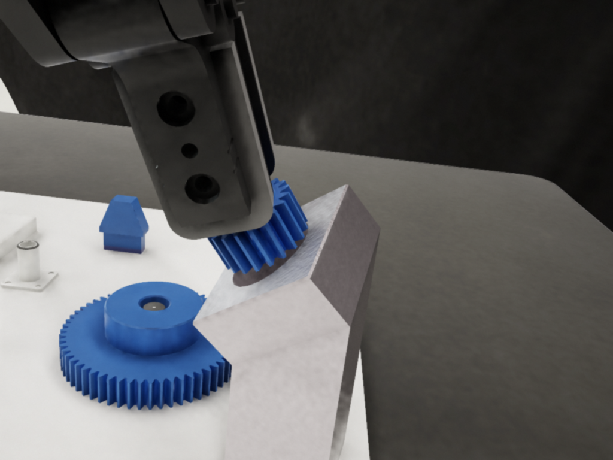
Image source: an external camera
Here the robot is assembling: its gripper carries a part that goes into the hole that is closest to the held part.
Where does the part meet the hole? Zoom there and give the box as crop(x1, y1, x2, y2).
crop(180, 170, 370, 360)
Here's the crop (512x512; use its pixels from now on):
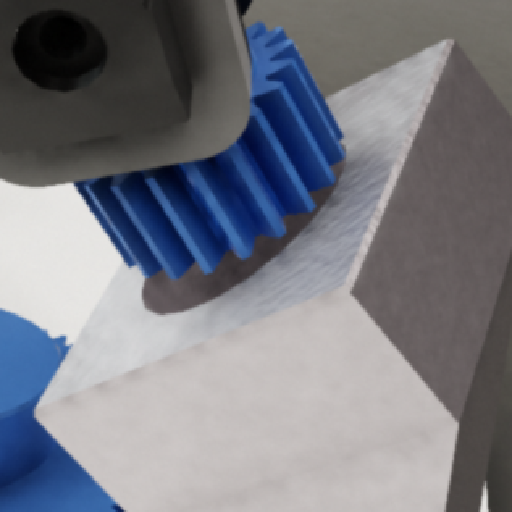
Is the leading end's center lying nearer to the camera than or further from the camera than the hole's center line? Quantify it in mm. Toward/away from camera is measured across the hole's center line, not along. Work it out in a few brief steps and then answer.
Leading end at [231, 192], hole at [242, 222]
Gap along the axis ≈ 4.1 mm
Pushed straight in, it lands at [259, 225]
Its miss has a component of 13.6 px nearer to the camera
Scale that way ≈ 3.86 px/mm
Offset = 13.6 / 3.86 = 3.5 mm
Final answer: Nearer, 3.5 mm
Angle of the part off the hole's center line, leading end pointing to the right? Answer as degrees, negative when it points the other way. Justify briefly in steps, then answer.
Leading end at [231, 192]
10 mm back along its center line: [177, 104]
If it were straight, that would be at [161, 108]
The difference has a component of 15.1 px to the right
At about 11.66 px/mm, that's 15.1 / 11.66 = 1.3 mm
Its tail end leans asin(1.3 / 10) = 7° that way, so its leading end points to the left
Final answer: -7
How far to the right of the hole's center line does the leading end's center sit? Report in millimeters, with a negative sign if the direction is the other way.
1.0
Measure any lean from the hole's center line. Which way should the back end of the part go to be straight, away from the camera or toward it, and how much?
Away from the camera, 10 degrees.
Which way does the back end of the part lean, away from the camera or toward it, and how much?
Toward the camera, 10 degrees.
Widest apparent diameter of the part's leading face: 252 px
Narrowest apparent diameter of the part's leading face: 121 px
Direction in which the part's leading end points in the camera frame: [0.42, 0.76, 0.49]
